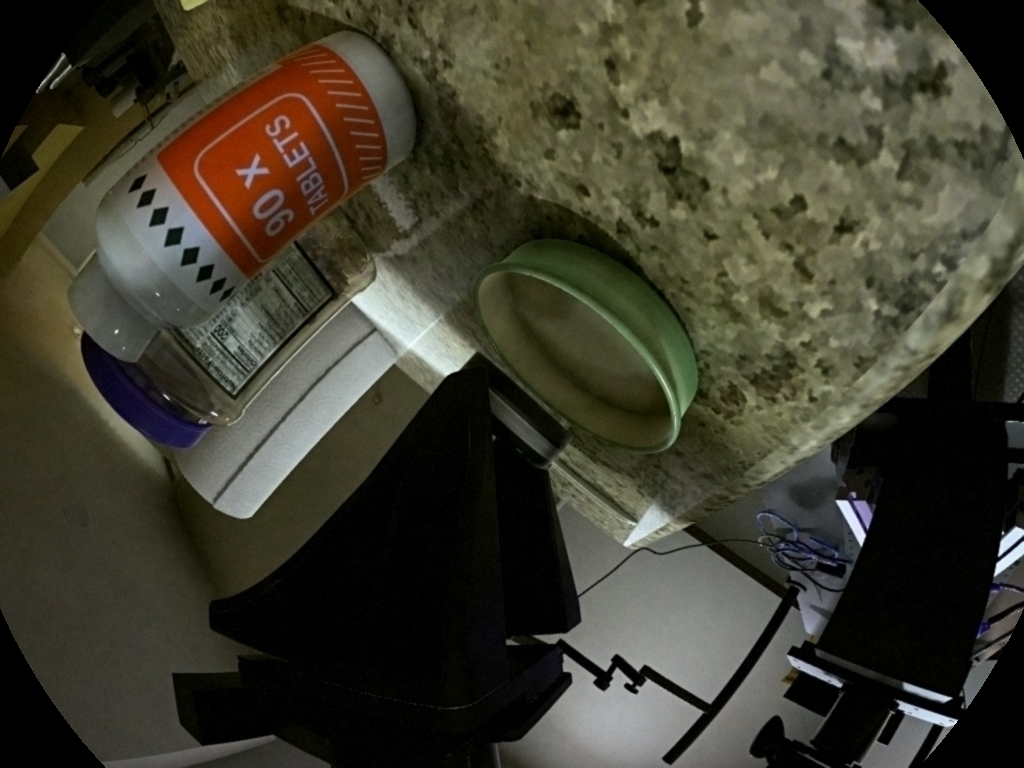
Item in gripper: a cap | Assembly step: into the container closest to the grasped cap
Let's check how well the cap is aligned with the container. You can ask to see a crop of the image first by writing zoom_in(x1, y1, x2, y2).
zoom_in(420, 190, 800, 570)
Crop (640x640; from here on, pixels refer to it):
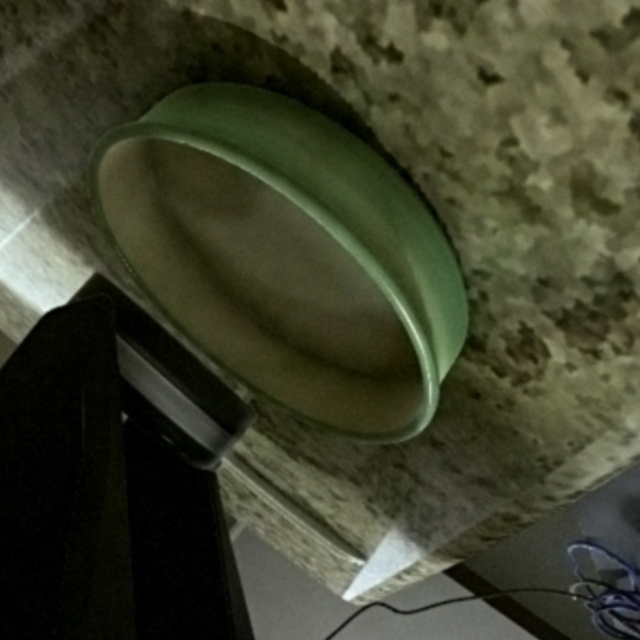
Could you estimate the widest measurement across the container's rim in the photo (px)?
409 px
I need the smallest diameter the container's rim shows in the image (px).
170 px
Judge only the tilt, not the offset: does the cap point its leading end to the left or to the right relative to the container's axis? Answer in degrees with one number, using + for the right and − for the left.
0
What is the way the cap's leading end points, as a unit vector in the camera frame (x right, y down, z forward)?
[0.67, -0.74, 0.01]
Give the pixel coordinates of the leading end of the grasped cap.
(178,343)
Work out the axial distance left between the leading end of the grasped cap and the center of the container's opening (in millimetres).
8.9 mm
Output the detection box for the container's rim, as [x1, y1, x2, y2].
[94, 141, 420, 437]
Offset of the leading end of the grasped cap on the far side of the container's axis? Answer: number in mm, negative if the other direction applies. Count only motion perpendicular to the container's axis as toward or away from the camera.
+12.6
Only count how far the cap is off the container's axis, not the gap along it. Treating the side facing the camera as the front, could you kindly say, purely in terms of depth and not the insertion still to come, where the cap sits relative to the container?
Behind it
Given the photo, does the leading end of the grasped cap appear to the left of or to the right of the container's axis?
left
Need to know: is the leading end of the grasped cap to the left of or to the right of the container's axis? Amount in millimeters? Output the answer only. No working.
left, 4.2 mm
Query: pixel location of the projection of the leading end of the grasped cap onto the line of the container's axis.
(210,342)
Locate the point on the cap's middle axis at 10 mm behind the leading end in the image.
(142,383)
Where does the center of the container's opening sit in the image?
(243,305)
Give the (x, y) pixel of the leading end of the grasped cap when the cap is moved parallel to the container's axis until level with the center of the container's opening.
(208,309)
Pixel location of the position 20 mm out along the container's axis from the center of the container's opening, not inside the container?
(167,391)
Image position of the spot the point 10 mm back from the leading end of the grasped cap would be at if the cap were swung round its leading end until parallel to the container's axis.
(142,382)
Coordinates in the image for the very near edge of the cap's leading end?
(177,339)
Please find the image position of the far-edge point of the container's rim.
(200,349)
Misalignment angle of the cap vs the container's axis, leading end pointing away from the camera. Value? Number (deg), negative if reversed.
-16
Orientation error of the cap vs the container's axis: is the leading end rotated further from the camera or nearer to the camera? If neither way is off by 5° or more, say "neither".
nearer
